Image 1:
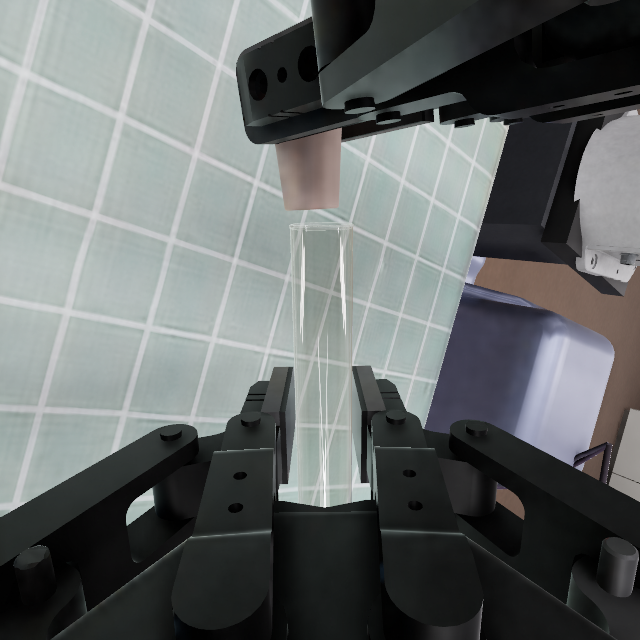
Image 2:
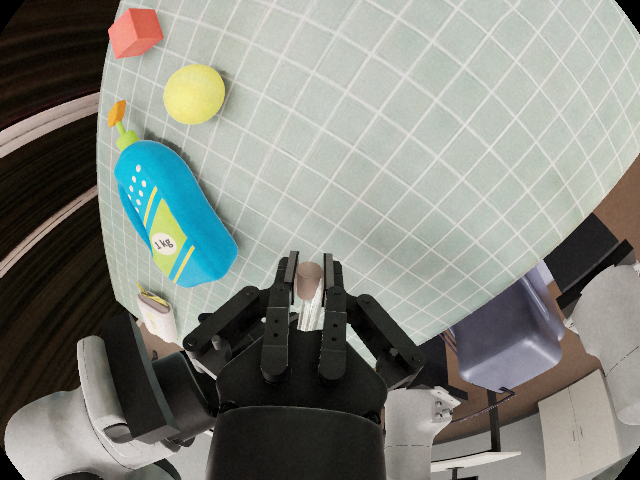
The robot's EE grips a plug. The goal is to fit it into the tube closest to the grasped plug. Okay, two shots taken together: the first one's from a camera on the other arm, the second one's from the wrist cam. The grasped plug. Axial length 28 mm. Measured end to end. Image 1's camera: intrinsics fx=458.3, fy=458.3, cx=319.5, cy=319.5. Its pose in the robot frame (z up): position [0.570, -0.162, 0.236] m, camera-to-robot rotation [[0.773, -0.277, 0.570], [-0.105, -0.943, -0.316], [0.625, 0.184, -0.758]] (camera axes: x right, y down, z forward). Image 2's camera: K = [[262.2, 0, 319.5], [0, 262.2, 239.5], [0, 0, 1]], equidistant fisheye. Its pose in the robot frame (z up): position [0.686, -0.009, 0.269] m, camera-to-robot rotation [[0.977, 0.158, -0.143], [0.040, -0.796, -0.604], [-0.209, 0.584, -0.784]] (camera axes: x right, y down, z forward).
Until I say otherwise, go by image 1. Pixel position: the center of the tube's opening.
[321, 224]
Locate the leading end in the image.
[311, 209]
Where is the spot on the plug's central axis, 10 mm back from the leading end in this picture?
[309, 172]
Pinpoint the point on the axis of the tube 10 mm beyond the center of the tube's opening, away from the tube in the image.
[321, 189]
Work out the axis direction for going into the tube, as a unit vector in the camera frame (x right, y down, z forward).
[0.01, 0.97, 0.25]
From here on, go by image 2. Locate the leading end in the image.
[305, 293]
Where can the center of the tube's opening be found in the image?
[313, 295]
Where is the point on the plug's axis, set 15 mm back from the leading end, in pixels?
[307, 281]
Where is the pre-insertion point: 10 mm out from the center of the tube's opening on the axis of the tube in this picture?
[315, 288]
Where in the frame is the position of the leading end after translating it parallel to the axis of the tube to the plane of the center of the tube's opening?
[305, 297]
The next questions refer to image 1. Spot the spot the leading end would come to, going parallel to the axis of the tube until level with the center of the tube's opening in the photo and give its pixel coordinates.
[312, 225]
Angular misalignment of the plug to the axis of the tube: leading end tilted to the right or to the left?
right
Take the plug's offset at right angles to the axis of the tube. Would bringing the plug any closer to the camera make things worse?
Yes
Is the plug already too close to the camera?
Yes
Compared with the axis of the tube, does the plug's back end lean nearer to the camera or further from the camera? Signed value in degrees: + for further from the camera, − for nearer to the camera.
2
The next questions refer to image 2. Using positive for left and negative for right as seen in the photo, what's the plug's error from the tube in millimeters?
+6.8 mm
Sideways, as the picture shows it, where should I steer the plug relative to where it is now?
Further right
